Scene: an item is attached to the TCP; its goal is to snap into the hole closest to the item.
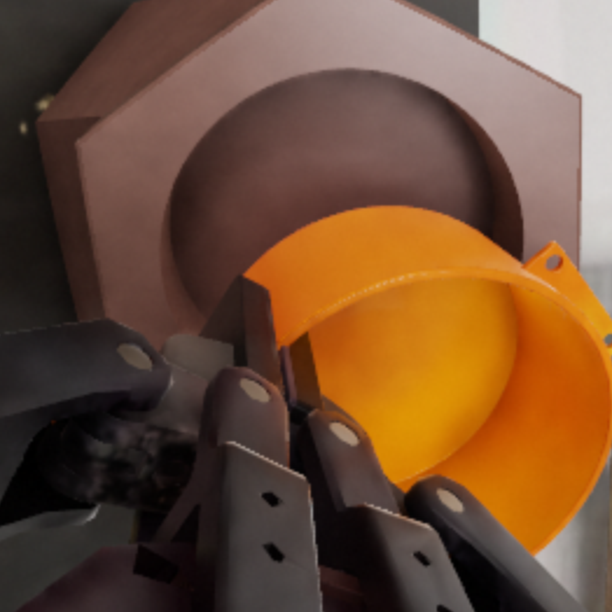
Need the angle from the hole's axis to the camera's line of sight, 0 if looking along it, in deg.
19.5
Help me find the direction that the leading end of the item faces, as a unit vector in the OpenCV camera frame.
[-0.31, -0.46, 0.83]
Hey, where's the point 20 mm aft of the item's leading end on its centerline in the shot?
[393, 405]
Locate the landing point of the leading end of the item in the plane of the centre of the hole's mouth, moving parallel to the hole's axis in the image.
[364, 346]
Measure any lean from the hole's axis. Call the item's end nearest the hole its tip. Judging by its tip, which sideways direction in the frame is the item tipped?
Left
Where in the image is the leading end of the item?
[368, 360]
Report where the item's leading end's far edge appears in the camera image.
[406, 476]
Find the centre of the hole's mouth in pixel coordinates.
[345, 254]
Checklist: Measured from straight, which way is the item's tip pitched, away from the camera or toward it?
The tip is pitched 6.8° toward the camera.
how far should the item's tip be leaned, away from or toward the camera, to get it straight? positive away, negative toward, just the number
+6.8°
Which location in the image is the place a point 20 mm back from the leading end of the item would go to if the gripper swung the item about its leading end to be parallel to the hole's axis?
[381, 400]
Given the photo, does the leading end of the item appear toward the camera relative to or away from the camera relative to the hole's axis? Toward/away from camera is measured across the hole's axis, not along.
away
